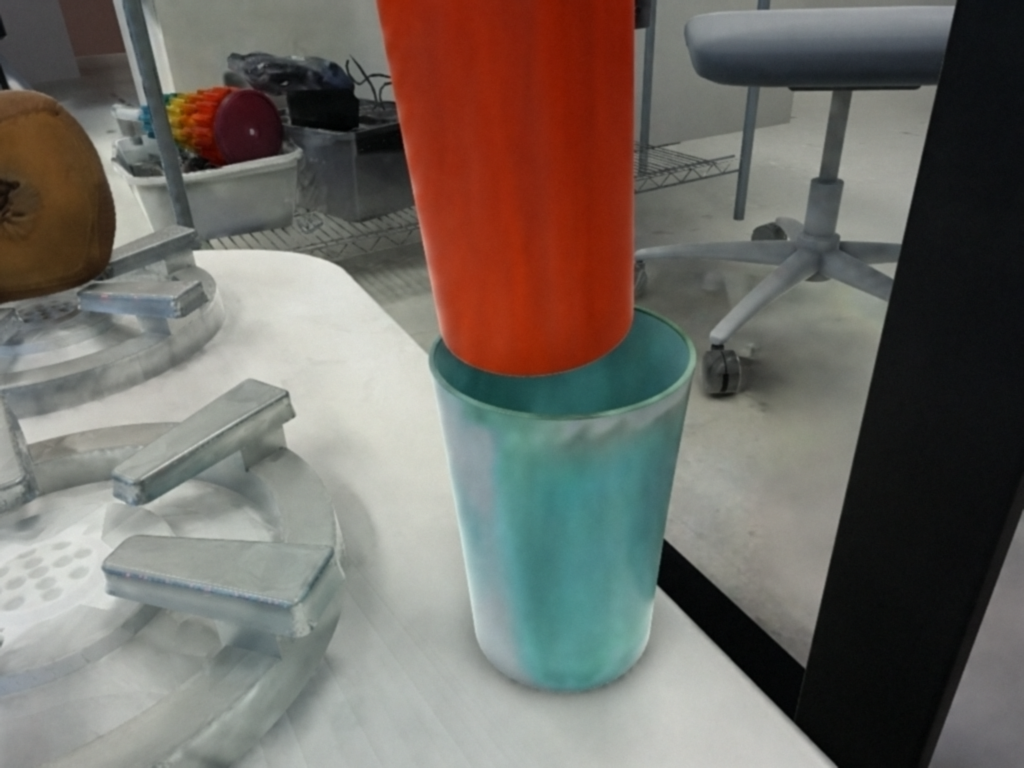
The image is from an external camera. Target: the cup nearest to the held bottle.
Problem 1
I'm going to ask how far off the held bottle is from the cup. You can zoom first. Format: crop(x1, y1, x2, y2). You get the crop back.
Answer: crop(250, 0, 840, 590)
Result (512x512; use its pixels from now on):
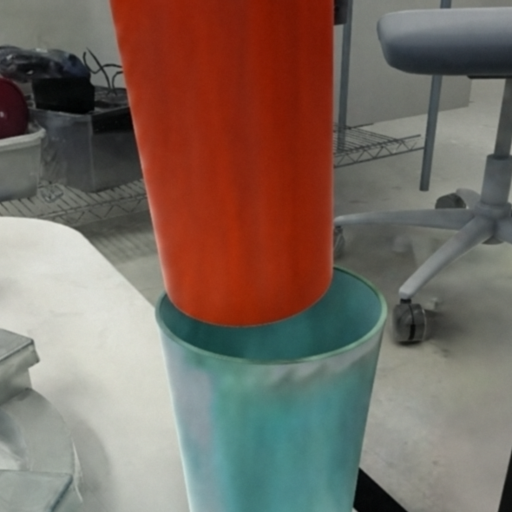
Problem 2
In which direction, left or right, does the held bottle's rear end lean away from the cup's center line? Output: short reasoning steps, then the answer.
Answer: Leading end at [248, 277]
50 mm back along its center line: [223, 14]
If it were straight, that would be at [242, 6]
The difference has a component of 18.2 px left
At about 6.13 px/mm, that's 18.2 / 6.13 = 3.0 mm
Its rear end leans asin(3.0 / 50) = 3° that way, so its leading end points right
So: Left
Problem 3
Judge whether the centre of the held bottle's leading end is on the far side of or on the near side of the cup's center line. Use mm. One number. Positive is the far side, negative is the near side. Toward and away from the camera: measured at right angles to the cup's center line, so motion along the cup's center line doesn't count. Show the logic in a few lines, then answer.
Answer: Leading end at [248, 277], cup at [269, 301]
Gap along the axis ≈ 4.6 mm
Pushed straight in, it lands at [248, 298]
Its miss has a component of 3.8 px to the far side
Scale that way ≈ 2.17 px/mm
Offset = 3.8 / 2.17 = 1.8 mm
So: 1.8
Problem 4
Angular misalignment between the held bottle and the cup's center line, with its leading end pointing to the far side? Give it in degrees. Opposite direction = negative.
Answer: 9
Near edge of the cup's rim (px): [272, 359]
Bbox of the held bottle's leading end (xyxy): [165, 235, 332, 329]
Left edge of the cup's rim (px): [160, 303]
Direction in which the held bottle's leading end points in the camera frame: [0.10, 0.78, 0.61]
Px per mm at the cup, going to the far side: 2.2
